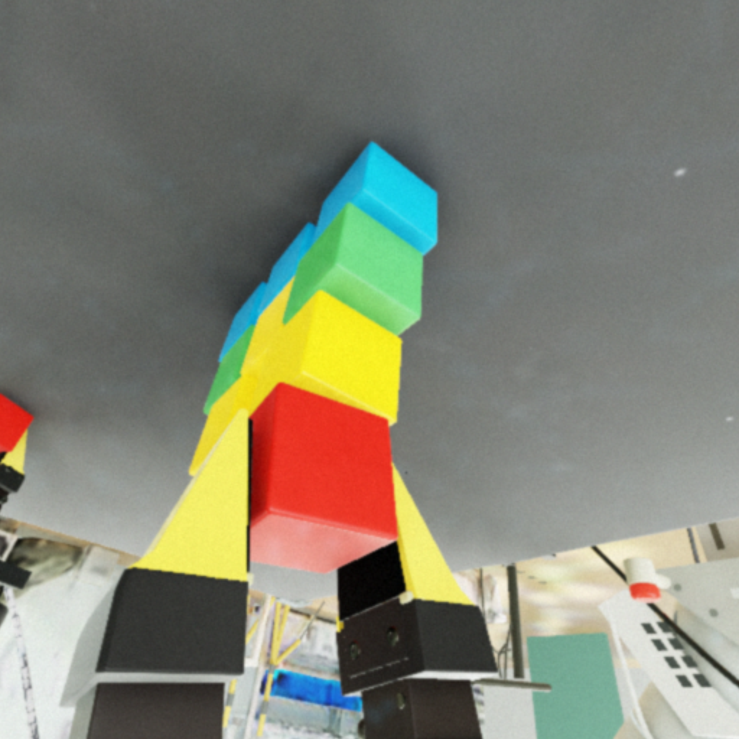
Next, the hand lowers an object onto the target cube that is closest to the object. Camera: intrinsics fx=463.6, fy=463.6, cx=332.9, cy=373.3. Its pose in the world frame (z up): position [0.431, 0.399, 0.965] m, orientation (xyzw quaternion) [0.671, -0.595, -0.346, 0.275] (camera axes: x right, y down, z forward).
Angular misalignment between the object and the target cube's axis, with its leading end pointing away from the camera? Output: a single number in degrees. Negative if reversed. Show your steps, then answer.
If it were straight, the object would be seen about 60° from end-on
It's seen about 59° from end-on
Its back end leans 60 - 59 = 1° towards the camera, so its leading end points away from the camera
So: +1
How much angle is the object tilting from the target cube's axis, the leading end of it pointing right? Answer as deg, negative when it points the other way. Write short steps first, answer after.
Leading end at (306, 428)
20 mm back along its center line: (303, 504)
If it were straight, that would be at (291, 503)
The difference has a component of 11.8 px right
At about 4.43 px/mm, that's 11.8 / 4.43 = 2.7 mm
Its back end leans asin(2.7 / 20) = 8° that way, so its leading end points left
So: -8
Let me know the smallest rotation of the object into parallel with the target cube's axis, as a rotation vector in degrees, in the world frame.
[-8, -1, 0]
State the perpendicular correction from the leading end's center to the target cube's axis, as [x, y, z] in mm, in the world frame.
[-5.1, -2.3, 0.0]
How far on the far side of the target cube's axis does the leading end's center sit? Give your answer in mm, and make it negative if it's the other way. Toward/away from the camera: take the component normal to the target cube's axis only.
-4.9
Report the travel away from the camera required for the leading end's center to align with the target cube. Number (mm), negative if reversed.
+4.9
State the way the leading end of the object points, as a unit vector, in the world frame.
[-0.01, 0.13, -0.99]
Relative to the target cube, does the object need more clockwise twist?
Yes.
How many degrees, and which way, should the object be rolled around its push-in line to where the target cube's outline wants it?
4° clockwise.
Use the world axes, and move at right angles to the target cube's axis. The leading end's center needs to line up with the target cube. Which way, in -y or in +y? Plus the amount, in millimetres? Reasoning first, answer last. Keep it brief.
Move right ≈ 2.7 mm, along [-0.08, -1.00, 0.00]
Move away from the camera ≈ 4.9 mm, along [-1.00, 0.08, 0.00]
y: 2.7 × -1.0 + 4.9 × 0.08 = -2.3 mm
So: 2.3 mm -y
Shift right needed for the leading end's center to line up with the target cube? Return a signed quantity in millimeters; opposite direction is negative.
+2.7
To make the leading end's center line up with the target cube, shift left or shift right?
Right
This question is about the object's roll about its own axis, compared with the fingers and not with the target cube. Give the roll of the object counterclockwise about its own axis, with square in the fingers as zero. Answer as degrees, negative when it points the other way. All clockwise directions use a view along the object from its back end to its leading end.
+2
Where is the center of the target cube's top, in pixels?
(318, 421)
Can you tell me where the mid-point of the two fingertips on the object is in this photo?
(302, 451)
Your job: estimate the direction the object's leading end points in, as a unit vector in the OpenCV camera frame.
[0.00, -0.79, 0.62]
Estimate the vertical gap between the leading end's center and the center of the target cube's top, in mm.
5.5
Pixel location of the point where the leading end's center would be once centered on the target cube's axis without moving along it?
(315, 439)
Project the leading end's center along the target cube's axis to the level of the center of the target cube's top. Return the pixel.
(310, 410)
